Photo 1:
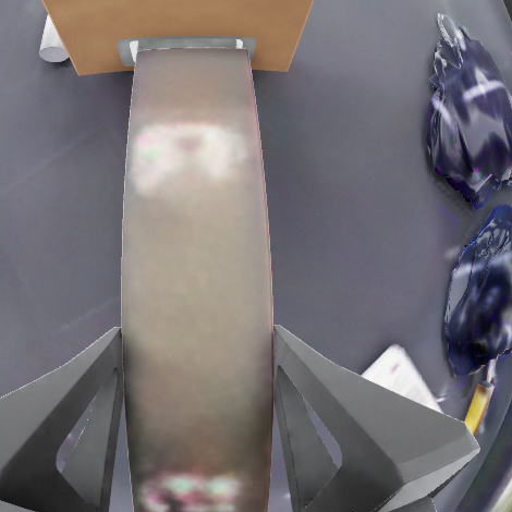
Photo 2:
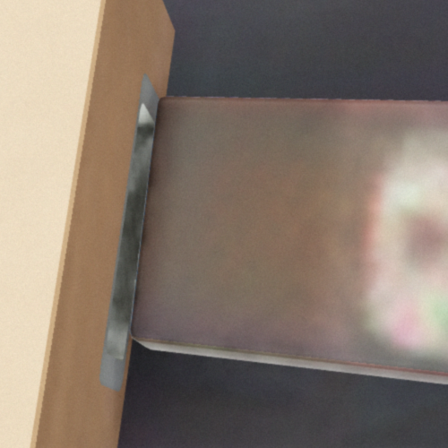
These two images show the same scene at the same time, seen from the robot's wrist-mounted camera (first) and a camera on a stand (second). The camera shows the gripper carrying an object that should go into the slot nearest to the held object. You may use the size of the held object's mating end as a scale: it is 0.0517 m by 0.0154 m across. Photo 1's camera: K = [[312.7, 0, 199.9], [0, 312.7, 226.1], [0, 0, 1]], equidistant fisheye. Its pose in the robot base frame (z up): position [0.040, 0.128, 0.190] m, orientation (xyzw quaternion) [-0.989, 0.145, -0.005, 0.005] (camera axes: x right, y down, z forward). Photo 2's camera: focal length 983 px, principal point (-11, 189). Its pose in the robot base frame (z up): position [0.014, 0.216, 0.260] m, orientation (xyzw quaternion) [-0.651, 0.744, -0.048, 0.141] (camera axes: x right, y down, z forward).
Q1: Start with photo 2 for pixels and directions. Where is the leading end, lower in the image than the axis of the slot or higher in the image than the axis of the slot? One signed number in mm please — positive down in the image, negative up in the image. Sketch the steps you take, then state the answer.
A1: Leading end at (148, 221), slot at (132, 232)
Gap along the axis ≈ 2.6 mm
Pushed straight in, it lands at (136, 220)
Its miss has a component of 12.2 px up in the image
Scale that way ≈ 4.79 px/mm
Offset = 12.2 / 4.79 = 2.5 mm
So: -2.5

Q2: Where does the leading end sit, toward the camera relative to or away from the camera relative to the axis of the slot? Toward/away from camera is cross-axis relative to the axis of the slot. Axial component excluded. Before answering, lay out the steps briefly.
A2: Photo 2: leading end at (148, 221), slot at (132, 232)
Photo 1: leading end at (192, 56), slot at (186, 50)
Let g be the gap along the axis, d the offset away from photo 2's camera, and s the offset downward in photo 2
s ≈ -2.6 mm
In photo 2 it looks 3.1 mm out along the axis: 0.97 g + 0.23 d = 3.1
In photo 1 it looks 3.1 mm out along the axis: 0.71 g + 0.68 d + 0.19 s = 3.1
Solving: g = 2.6 mm, d = 2.6 mm
So: away

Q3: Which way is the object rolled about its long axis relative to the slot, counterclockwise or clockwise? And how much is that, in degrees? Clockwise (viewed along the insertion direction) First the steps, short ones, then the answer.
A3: Across its leading end, its midline runs from (133, 342) to (163, 106)
Matched to the slot, that would run from (133, 342) to (162, 106)
So it's rolled about 0°
So: 0°

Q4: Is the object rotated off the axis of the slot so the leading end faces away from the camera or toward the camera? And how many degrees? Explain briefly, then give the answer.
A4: If it were straight, the object would be seen about 77° from end-on
It's seen about 77° from end-on
Its tail end leans 77 - 77 = 0°
So: 0°

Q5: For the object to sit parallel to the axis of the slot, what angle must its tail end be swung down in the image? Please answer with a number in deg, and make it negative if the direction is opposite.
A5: 1
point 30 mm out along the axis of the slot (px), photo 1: (185, 99)
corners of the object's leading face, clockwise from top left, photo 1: (136, 48), (248, 47), (244, 67), (141, 69)
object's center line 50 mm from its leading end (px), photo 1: (193, 147)
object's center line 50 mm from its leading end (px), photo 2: (407, 239)
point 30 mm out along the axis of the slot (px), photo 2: (282, 245)
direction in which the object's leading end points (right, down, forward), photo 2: [-0.92, -0.06, 0.39]
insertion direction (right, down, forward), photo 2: [-0.92, -0.07, 0.37]
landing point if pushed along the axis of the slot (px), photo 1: (192, 53)

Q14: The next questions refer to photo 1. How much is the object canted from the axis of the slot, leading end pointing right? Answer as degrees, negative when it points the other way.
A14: -1

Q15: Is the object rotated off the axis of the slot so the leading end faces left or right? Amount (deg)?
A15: left, 1°
